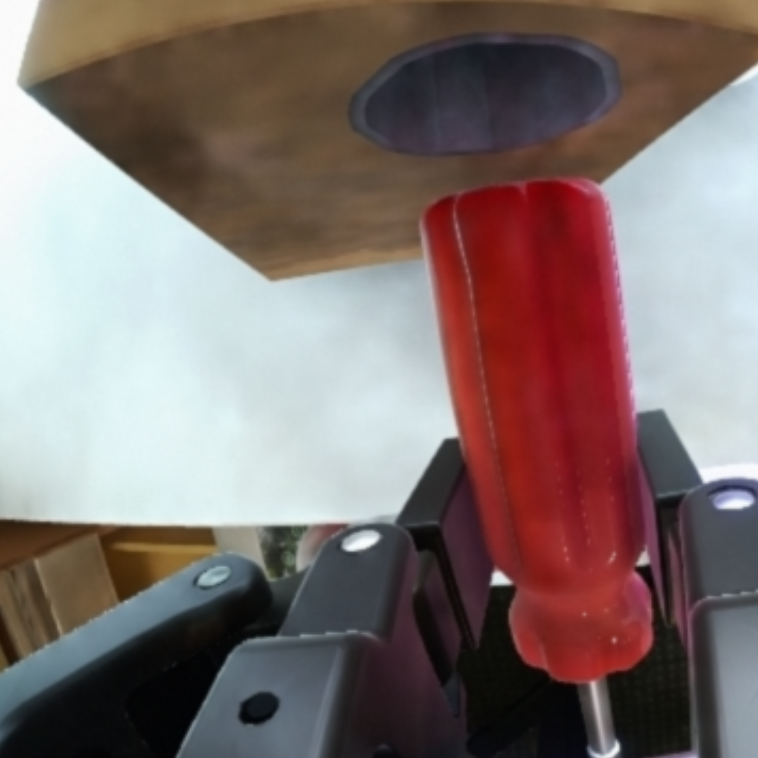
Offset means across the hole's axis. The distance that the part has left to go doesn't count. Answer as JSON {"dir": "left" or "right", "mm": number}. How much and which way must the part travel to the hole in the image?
{"dir": "left", "mm": 1.9}

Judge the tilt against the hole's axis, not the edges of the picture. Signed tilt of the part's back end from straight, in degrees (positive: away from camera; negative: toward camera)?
+11°

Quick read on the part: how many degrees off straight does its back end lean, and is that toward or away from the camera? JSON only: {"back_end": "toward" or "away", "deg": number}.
{"back_end": "away", "deg": 11}

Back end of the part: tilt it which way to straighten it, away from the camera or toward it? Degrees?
Toward the camera, 11°

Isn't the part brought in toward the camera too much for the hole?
No

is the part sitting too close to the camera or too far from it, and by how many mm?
too far from the camera, 14.2 mm

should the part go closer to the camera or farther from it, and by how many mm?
closer to the camera, 14.2 mm
